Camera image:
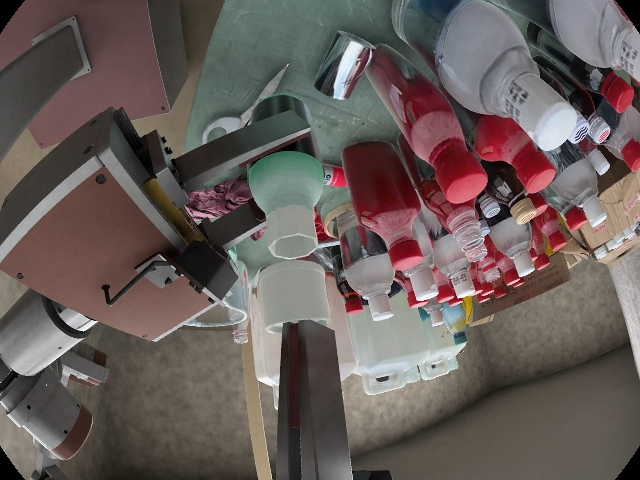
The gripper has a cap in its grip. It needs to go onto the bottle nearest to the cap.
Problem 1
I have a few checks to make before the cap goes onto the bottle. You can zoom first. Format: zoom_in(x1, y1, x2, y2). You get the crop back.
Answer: zoom_in(220, 200, 360, 340)
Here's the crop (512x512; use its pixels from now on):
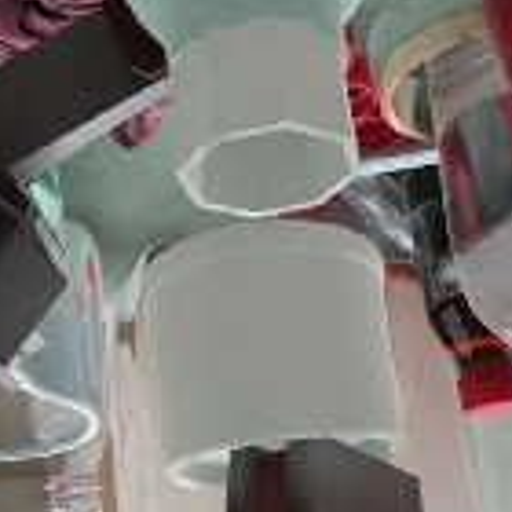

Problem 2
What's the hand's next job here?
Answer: Shift the cap 2.7 mm right. Then guide it straight on.

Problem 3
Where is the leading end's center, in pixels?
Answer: (260, 268)

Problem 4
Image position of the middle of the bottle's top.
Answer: (270, 173)

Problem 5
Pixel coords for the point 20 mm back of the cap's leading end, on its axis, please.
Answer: (279, 417)

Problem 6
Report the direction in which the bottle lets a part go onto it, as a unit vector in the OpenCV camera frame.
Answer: [-0.15, -0.85, 0.50]

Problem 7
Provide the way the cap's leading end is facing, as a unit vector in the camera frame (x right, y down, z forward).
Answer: [-0.16, -0.85, 0.50]

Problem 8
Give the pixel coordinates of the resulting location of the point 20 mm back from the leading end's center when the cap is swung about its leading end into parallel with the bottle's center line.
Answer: (278, 417)

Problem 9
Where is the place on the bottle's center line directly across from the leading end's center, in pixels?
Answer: (281, 266)

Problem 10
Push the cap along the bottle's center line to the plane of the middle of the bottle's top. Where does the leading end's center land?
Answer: (250, 175)

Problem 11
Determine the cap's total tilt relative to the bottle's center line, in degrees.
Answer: 0°
